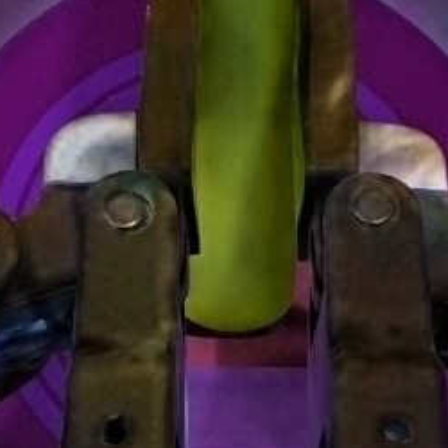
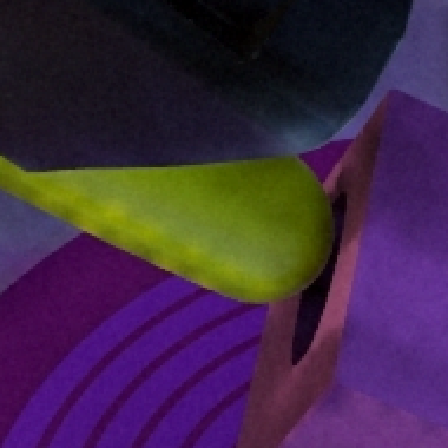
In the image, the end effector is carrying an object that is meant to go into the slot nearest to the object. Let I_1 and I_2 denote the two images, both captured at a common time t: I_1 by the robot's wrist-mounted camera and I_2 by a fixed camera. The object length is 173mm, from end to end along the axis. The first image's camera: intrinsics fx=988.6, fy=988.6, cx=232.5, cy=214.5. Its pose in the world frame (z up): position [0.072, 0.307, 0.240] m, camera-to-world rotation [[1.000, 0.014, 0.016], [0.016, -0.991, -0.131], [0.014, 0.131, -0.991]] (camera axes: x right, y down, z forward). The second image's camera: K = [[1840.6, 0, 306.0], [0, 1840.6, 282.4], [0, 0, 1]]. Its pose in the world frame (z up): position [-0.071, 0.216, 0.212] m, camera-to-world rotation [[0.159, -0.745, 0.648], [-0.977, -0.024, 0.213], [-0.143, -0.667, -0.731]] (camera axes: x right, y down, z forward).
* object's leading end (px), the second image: (330, 251)
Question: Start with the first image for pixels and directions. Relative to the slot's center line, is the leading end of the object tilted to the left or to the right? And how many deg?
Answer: left, 1°
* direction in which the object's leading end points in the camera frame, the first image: [-0.04, 0.77, 0.63]
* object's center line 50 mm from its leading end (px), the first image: (242, 110)
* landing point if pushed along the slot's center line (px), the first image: (231, 327)
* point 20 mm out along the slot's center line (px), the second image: (166, 211)
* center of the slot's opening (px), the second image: (319, 276)
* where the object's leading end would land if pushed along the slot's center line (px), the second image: (331, 251)
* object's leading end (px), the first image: (231, 327)
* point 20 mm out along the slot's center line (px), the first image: (223, 240)
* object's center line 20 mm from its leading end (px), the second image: (176, 185)
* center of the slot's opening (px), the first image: (222, 317)
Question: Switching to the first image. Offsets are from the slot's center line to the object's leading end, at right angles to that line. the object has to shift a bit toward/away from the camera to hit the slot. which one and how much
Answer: away, 2.8 mm
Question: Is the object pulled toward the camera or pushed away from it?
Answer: pulled
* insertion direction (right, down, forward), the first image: [-0.02, 0.76, 0.65]
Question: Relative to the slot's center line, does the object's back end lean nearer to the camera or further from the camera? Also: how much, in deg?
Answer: further, 1°
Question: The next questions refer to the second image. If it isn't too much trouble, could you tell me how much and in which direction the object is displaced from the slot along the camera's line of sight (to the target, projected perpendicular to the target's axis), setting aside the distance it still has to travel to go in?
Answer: 0.8 mm toward the camera
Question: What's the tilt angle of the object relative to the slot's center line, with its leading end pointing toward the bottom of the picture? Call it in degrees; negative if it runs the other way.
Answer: 0
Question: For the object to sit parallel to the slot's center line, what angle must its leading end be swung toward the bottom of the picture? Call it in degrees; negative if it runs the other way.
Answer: 0
